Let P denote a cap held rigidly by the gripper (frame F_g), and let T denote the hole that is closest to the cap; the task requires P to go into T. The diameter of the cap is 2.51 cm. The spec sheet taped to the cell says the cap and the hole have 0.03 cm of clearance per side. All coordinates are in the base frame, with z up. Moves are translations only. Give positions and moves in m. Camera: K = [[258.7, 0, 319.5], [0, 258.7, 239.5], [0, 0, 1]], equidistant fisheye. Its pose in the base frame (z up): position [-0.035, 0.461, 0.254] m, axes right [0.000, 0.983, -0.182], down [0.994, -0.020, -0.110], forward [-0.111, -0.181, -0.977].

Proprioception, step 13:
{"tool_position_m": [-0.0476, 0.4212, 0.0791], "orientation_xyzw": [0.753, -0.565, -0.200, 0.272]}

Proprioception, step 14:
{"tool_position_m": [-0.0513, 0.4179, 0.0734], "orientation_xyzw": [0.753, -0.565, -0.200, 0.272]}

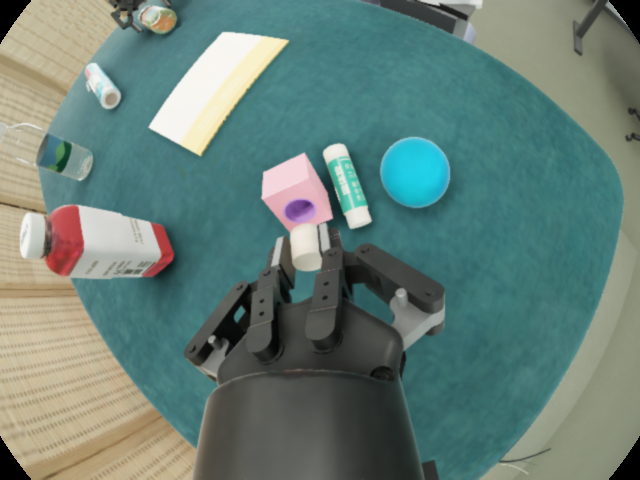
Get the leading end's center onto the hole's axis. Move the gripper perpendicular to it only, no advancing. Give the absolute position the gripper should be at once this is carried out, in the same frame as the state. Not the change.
[-0.0489, 0.4145, 0.0711]
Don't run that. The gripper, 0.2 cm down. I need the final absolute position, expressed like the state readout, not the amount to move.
[-0.0513, 0.4179, 0.0714]
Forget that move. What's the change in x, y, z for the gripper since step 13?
[-0.0037, -0.0033, -0.0057]
